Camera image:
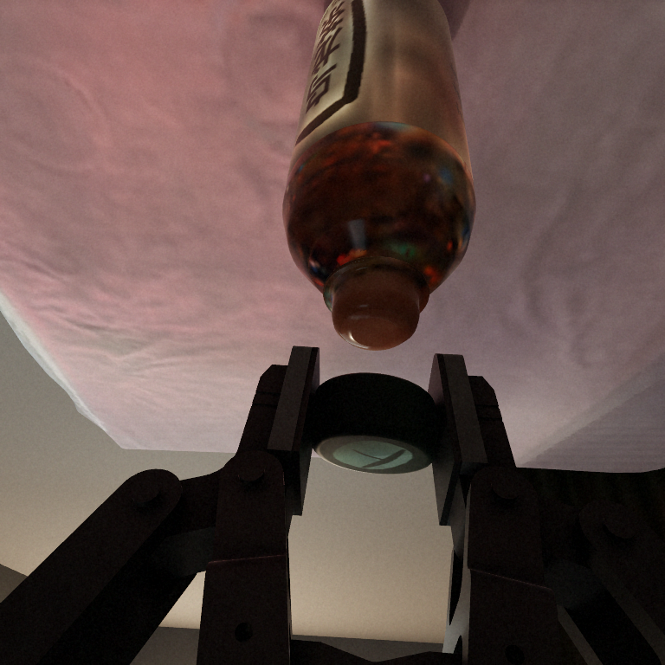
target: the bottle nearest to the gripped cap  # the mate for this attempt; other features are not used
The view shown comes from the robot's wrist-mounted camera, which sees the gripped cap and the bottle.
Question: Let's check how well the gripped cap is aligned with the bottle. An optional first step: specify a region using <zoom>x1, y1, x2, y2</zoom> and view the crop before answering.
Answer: <zoom>290, 240, 520, 470</zoom>
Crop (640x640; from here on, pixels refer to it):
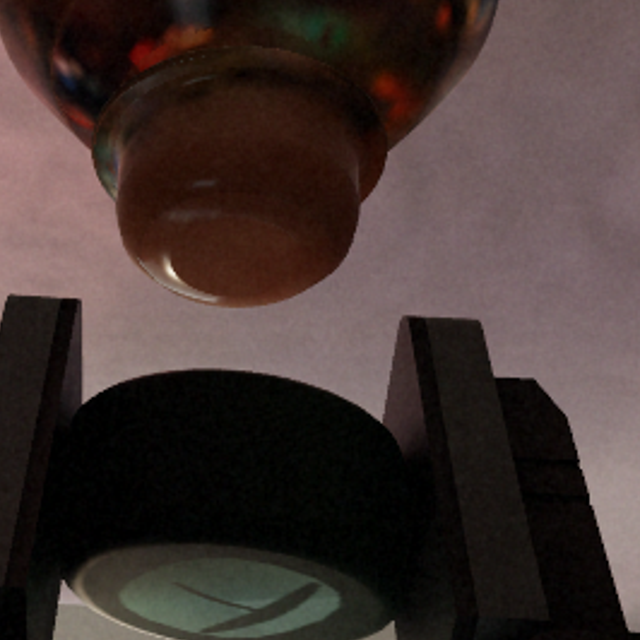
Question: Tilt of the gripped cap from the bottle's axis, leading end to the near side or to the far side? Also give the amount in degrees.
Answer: near side, 4°
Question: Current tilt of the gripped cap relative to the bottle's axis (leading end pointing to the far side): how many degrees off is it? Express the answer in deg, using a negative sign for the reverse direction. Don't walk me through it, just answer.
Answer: -4
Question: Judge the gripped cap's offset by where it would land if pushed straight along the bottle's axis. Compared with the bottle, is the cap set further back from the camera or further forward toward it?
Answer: Further forward
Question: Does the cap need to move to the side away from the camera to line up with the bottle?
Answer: Yes
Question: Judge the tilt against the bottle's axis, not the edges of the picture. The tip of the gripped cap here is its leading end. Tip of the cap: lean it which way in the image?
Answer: Left
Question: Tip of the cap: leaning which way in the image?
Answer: Right
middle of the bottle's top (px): [237, 259]
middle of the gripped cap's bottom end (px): [233, 438]
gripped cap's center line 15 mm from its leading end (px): [226, 594]
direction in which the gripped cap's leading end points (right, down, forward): [0.09, -0.84, 0.54]
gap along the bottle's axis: 23.9 mm
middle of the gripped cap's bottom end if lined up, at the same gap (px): [236, 459]
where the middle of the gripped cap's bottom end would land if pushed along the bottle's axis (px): [234, 235]
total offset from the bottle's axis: 4.1 mm
